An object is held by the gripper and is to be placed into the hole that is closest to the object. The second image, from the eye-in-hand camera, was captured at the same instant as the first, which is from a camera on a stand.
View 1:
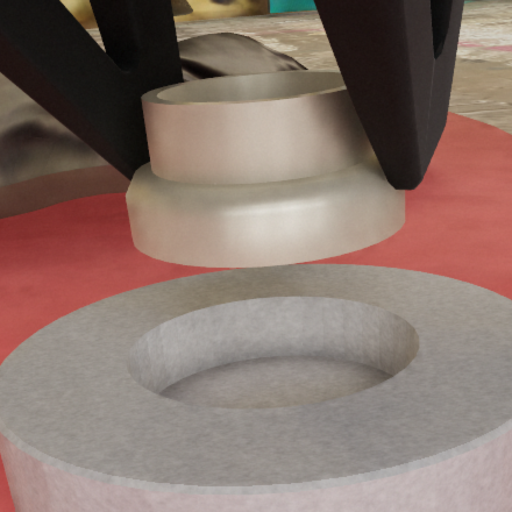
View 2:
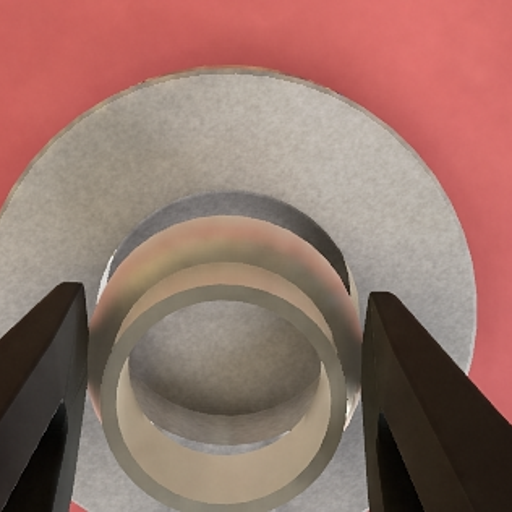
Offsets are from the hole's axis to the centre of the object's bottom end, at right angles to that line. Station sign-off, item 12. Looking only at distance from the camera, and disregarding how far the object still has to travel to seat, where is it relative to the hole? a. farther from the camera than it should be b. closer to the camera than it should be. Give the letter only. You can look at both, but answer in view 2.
b
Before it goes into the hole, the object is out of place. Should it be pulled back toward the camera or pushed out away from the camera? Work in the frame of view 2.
Pushed out
